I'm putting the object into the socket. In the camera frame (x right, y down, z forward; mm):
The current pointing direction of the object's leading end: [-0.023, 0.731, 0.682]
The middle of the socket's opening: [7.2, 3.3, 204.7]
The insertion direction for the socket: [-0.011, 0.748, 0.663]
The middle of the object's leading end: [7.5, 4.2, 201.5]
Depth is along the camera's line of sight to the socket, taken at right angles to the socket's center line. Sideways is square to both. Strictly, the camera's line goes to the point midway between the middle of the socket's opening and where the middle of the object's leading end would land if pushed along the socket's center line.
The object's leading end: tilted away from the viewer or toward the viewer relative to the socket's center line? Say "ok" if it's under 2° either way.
ok
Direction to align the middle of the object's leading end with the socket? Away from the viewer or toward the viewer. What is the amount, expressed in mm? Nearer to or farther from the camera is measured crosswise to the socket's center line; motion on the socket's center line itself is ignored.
Away, 3 mm
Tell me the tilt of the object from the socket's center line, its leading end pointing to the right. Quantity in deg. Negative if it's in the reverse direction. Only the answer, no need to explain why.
-0.8
